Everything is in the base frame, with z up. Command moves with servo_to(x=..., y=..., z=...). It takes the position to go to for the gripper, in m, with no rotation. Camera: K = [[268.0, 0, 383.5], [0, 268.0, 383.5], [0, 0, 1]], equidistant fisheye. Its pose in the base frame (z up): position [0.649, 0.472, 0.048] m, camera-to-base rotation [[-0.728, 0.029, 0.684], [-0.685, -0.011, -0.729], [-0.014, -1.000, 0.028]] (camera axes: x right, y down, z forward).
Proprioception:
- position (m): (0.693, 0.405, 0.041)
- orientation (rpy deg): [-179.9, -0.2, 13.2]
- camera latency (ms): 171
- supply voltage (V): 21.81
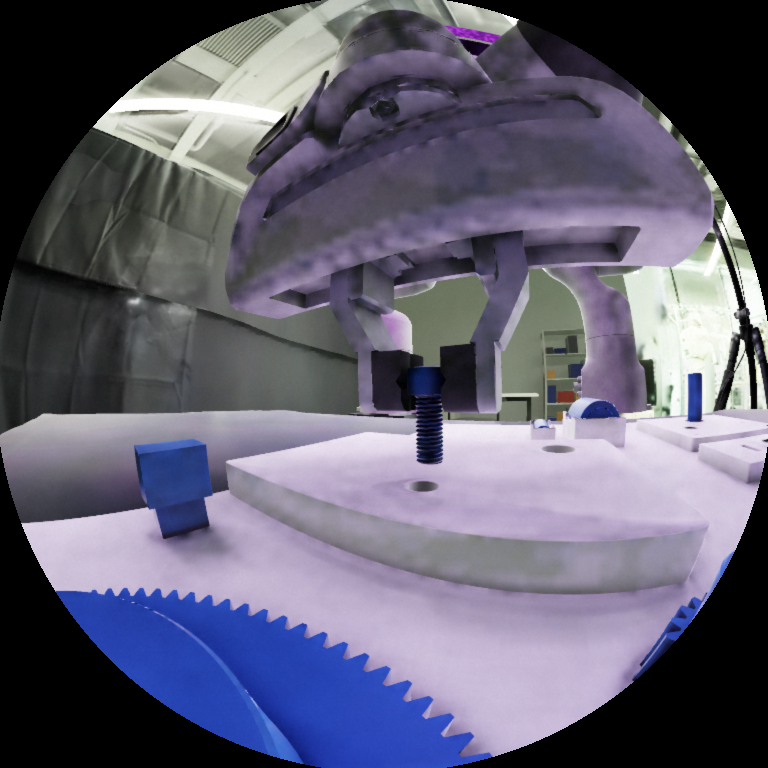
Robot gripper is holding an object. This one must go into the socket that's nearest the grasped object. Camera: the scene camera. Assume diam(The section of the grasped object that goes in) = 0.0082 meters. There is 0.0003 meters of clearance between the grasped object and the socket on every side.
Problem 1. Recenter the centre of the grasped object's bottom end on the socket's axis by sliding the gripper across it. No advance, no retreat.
servo_to(x=0.692, y=0.409, z=0.041)
